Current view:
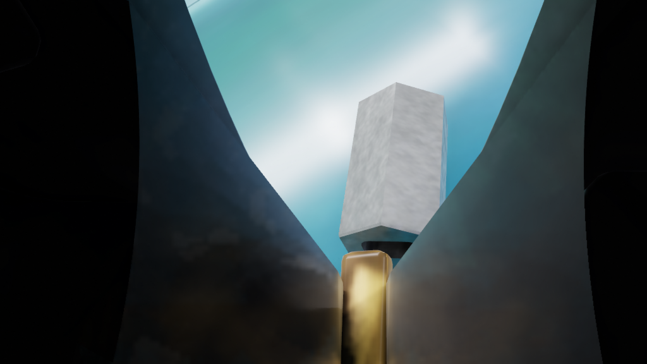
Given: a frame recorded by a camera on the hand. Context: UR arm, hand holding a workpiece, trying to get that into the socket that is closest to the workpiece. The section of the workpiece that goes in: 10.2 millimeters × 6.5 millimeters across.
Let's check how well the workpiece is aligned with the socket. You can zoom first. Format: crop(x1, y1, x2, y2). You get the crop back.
crop(250, 134, 480, 364)
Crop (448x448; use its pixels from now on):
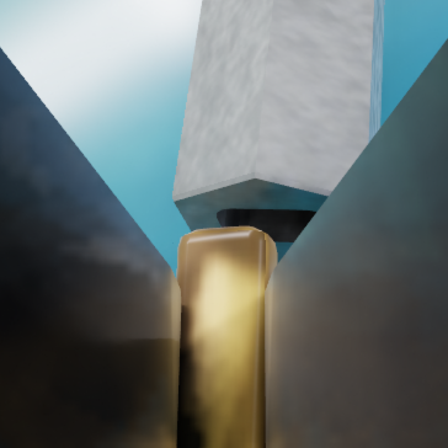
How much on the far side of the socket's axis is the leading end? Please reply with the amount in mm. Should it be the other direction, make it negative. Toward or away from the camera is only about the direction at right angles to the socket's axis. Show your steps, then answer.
Leading end at (228, 234), socket at (275, 226)
Gap along the axis ≈ 3.3 mm
Pushed straight in, it lands at (231, 206)
Its miss has a component of 14.1 px towards the camera
Scale that way ≈ 3.63 px/mm
Offset = 14.1 / 3.63 = 3.9 mm
Final answer: -3.9
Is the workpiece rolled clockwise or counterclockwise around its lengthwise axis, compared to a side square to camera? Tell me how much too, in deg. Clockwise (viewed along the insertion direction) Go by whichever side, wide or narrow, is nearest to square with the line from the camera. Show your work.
Across its leading end, its midline runs from (185, 237) to (273, 231)
Square to the camera, that would run from (182, 232) to (274, 236)
So it's rolled about 18° counterclockwise
Final answer: 18° counterclockwise
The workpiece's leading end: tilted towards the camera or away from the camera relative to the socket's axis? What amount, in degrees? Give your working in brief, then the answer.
If it were straight, the workpiece would be seen about 67° from end-on
It's seen about 71° from end-on
Its rear end leans 71 - 67 = 4° away from the camera, so its leading end points towards the camera
Final answer: 4° towards
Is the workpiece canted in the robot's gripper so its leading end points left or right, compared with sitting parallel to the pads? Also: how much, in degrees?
1° right
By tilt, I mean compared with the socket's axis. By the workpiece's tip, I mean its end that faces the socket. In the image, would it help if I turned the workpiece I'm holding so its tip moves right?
Yes
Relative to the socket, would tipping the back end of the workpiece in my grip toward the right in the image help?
No
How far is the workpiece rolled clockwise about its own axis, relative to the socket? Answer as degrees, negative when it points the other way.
-5
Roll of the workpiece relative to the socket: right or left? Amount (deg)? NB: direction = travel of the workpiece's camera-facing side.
5° left
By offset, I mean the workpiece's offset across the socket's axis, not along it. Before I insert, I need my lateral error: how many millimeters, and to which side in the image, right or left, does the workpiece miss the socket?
5.0 mm, left
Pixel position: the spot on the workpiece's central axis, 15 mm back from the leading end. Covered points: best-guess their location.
(223, 375)
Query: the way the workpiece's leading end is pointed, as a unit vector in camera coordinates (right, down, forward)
[0.07, -0.88, 0.46]
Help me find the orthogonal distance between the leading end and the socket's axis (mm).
6.4
